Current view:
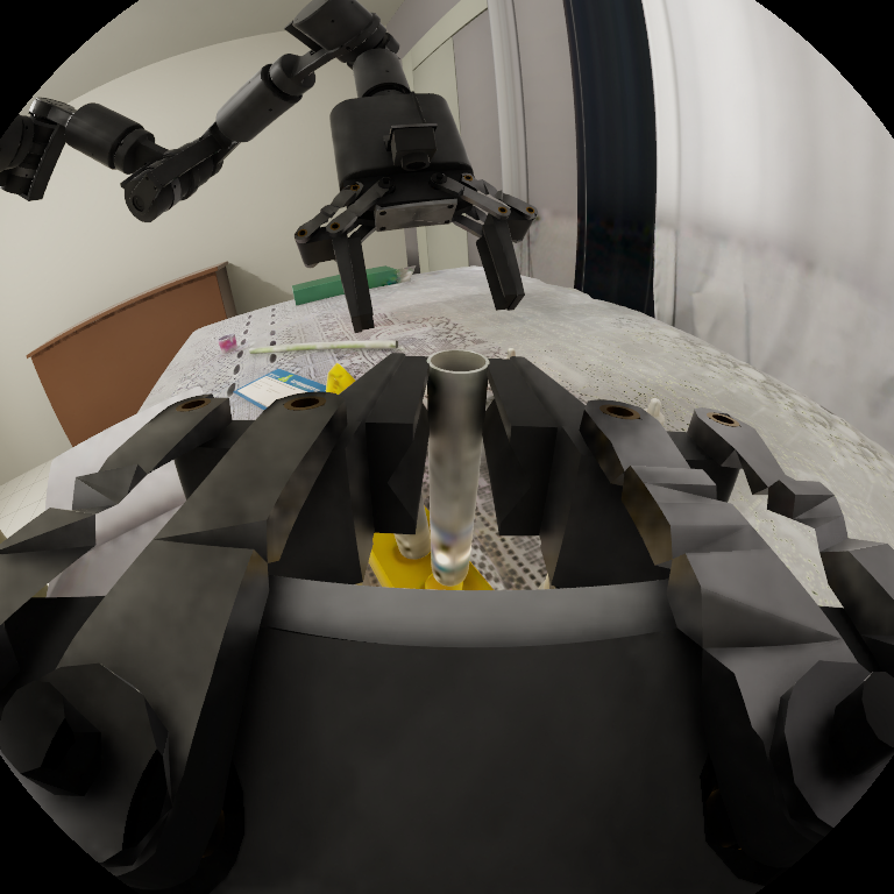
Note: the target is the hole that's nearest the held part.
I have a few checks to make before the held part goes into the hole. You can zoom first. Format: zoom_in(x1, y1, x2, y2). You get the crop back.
zoom_in(380, 450, 550, 620)
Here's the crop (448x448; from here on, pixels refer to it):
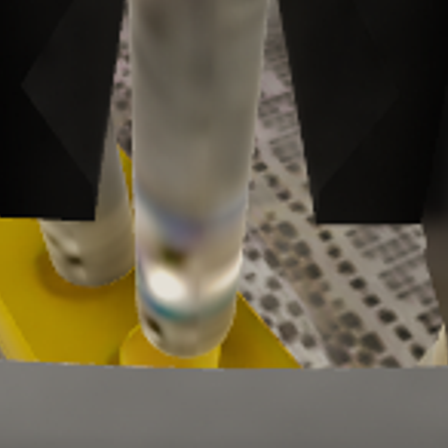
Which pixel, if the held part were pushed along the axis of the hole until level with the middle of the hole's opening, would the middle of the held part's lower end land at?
(186, 342)
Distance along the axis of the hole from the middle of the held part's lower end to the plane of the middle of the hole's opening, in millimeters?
3.7 mm
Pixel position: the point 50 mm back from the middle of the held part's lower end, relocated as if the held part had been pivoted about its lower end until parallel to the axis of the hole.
(161, 113)
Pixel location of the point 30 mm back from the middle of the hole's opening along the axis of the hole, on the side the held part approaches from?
(154, 243)
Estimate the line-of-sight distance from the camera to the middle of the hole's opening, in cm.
16.9 cm
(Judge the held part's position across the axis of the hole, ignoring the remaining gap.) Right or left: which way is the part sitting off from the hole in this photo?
right
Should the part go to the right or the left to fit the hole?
It should go to the left.
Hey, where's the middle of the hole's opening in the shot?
(169, 354)
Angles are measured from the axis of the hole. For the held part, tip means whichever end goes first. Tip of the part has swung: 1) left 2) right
1
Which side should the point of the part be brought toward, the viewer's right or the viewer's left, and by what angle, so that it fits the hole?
The viewer's right, 4.9°
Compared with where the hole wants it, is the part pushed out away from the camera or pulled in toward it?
Pushed out
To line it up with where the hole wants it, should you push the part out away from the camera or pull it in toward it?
Pull in
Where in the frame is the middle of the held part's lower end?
(185, 330)
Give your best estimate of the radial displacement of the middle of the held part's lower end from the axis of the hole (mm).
3.7 mm
